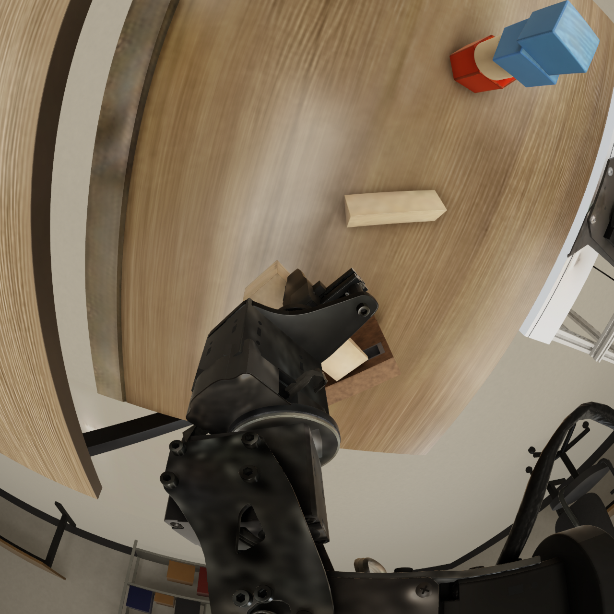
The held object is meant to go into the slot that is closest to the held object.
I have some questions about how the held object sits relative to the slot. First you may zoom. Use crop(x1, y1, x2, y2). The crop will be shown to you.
crop(220, 270, 430, 480)
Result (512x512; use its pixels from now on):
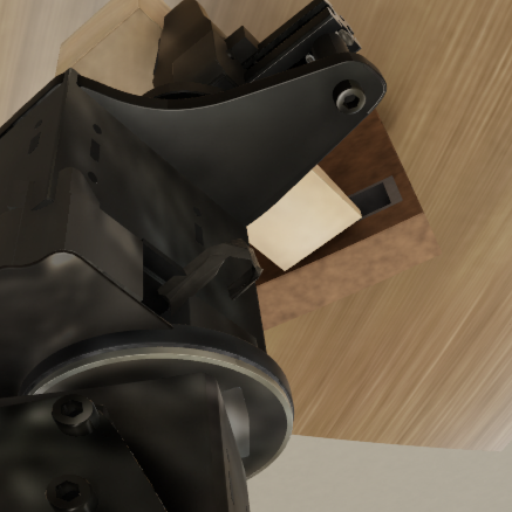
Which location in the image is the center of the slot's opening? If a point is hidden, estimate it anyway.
(338, 215)
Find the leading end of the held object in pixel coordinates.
(323, 242)
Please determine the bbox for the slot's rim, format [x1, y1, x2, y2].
[287, 182, 391, 248]
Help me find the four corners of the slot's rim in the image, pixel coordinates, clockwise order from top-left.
(287, 226), (382, 182), (391, 203), (291, 248)
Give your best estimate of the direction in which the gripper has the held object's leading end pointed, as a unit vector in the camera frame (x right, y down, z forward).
[0.66, 0.65, 0.37]
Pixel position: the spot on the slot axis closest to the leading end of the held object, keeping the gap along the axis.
(329, 199)
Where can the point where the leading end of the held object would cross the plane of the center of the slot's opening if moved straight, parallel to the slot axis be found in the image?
(332, 258)
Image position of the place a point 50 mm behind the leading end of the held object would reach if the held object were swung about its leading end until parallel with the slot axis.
(246, 113)
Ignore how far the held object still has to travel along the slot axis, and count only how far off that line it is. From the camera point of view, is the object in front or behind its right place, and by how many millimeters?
In front, 16.3 mm
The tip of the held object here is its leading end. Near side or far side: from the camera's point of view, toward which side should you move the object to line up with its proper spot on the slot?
Far side
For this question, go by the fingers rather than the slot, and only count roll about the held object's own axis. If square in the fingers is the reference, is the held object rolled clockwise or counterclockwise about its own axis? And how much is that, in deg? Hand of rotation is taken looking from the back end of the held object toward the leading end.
0 degrees
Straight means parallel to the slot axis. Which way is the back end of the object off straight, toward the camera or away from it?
Away from the camera, by 3°.
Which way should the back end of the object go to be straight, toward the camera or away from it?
Toward the camera, by 3°.
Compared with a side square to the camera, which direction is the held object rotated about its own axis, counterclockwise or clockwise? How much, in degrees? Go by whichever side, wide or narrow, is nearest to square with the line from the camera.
Clockwise, 21 degrees
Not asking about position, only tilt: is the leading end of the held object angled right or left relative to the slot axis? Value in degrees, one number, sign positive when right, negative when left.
+13
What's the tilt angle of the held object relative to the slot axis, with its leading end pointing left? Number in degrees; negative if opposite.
-13
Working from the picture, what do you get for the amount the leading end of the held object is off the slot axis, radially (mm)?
18.1 mm
